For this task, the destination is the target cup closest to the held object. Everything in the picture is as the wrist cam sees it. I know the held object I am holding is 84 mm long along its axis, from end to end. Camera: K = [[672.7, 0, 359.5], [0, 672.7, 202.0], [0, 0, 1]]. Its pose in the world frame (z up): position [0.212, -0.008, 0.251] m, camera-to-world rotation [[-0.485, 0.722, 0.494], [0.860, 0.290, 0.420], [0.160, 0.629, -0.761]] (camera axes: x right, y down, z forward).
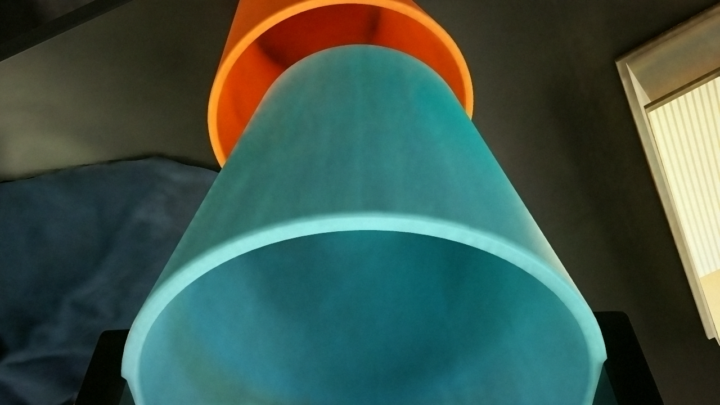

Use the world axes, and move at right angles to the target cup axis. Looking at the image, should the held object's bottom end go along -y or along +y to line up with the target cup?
+y

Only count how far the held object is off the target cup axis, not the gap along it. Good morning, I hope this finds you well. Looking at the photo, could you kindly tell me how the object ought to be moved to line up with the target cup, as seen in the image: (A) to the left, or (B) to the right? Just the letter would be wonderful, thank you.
A

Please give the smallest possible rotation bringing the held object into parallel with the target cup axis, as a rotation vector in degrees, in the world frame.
[-9, -1, 0]

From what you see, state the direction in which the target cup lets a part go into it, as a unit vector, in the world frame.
[0.00, 0.00, -1.00]

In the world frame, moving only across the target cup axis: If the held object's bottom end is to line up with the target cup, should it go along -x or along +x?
+x

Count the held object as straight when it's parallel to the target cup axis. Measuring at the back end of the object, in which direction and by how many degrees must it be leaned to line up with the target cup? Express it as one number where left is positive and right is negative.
-8°

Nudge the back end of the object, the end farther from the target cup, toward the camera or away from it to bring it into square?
Away from it

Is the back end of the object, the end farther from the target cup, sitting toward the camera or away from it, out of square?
Toward the camera

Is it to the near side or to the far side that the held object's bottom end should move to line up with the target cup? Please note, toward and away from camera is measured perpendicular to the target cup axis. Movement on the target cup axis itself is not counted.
Far side

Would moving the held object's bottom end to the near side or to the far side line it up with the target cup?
Far side

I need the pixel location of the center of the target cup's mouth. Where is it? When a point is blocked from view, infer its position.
(344, 123)

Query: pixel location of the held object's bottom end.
(359, 140)

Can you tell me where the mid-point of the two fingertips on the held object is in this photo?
(363, 315)

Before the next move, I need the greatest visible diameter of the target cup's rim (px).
252

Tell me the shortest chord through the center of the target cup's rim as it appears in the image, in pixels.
212

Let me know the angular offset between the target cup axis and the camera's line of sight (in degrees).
34

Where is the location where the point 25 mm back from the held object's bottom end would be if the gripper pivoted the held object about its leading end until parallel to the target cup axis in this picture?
(376, 199)

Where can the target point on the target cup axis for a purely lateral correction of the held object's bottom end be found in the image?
(355, 164)

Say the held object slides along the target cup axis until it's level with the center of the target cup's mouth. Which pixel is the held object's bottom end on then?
(348, 100)
